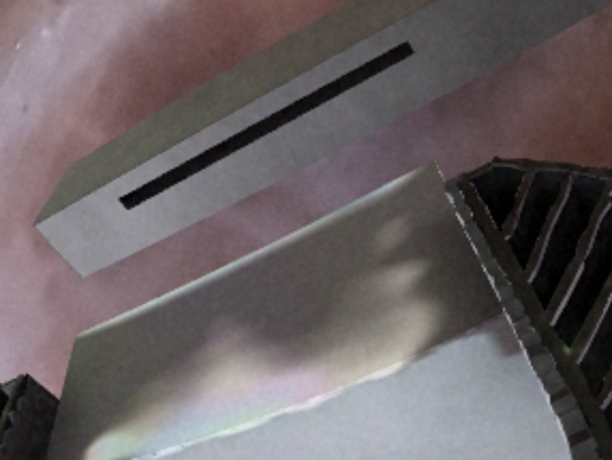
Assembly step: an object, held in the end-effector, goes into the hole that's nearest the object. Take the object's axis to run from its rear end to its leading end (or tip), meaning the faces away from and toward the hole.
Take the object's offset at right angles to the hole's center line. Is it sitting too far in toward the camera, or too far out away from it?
Too far out away from it

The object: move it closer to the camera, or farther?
Closer

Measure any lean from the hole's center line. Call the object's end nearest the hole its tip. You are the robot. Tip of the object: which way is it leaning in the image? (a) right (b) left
b

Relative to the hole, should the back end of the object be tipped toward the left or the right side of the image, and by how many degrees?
Toward the left side, 3 degrees

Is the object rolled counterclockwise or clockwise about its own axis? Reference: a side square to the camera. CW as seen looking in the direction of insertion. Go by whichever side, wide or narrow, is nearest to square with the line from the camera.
counterclockwise

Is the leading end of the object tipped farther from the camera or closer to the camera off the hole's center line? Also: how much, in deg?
0°
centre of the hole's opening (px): [255, 132]
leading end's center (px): [237, 265]
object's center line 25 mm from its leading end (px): [231, 425]
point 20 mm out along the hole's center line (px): [246, 200]
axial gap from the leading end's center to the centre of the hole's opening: 28 mm
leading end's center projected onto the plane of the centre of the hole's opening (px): [251, 159]
